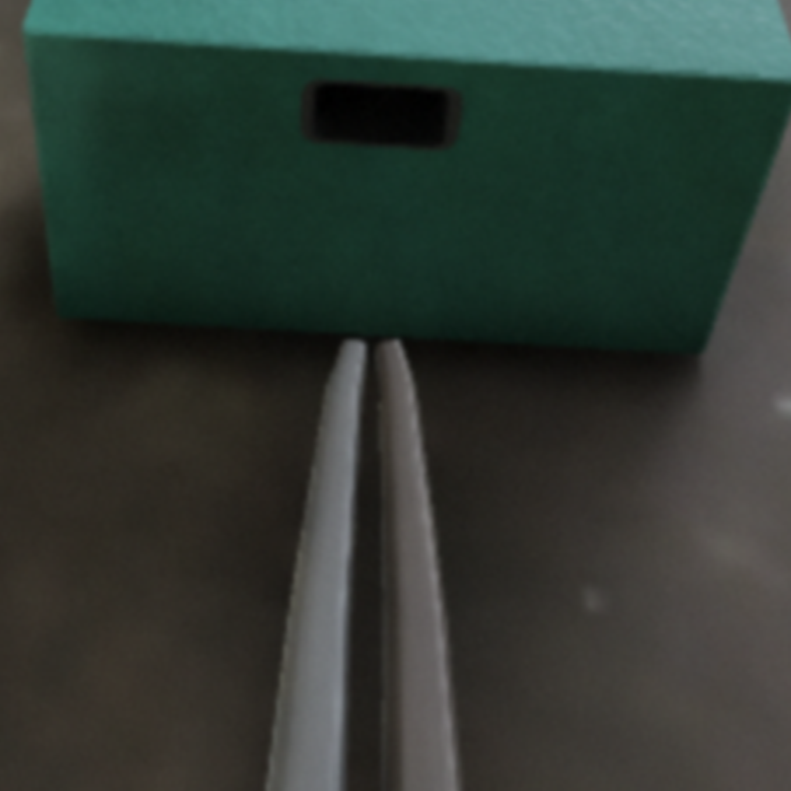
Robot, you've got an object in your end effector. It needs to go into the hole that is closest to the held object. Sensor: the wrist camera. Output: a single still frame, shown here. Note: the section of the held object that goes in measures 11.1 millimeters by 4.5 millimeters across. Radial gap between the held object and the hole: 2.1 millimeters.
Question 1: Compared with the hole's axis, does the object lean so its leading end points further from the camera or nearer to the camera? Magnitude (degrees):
Nearer, 1°
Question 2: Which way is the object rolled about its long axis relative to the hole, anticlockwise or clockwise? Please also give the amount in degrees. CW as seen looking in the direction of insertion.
Anticlockwise, 3°
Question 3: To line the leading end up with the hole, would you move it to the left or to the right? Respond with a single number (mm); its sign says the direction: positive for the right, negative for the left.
0.5
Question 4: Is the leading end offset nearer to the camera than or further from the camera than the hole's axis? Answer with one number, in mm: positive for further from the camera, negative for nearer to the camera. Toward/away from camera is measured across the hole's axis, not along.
4.7
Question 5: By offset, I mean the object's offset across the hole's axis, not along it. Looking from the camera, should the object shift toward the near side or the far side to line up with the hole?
Near side
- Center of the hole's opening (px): (380, 115)
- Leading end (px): (371, 345)
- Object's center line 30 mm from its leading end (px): (367, 694)
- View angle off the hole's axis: 46°
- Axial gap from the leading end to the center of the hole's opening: 25.2 mm
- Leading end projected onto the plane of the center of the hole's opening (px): (375, 145)
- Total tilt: 1°
